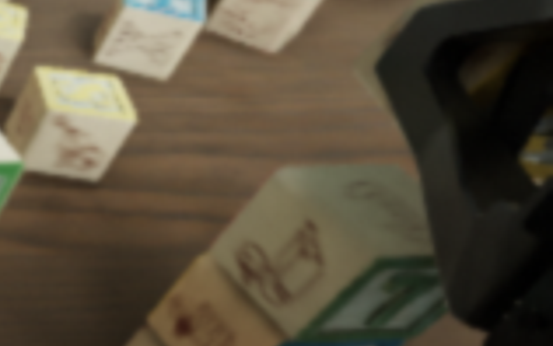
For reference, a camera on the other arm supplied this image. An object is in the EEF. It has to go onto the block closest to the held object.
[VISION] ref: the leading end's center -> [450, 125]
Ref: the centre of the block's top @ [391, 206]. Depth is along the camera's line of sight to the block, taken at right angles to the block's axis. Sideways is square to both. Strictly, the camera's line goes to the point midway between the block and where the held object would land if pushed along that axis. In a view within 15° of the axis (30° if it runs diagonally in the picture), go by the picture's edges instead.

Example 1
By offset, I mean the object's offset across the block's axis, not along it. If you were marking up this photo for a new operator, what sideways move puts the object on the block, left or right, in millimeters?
Right, 3 mm
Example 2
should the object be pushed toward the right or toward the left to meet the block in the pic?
toward the right
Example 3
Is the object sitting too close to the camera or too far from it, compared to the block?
Too far
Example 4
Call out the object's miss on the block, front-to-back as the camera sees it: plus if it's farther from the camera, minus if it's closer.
+5 mm
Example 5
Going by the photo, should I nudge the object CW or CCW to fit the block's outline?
Nudge it 20° CCW.
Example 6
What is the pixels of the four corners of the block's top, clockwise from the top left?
[277, 165], [398, 161], [518, 253], [382, 257]
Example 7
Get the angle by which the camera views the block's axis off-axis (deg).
61
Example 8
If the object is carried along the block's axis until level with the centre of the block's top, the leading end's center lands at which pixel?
[385, 192]
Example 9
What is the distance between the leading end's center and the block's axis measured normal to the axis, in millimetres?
6
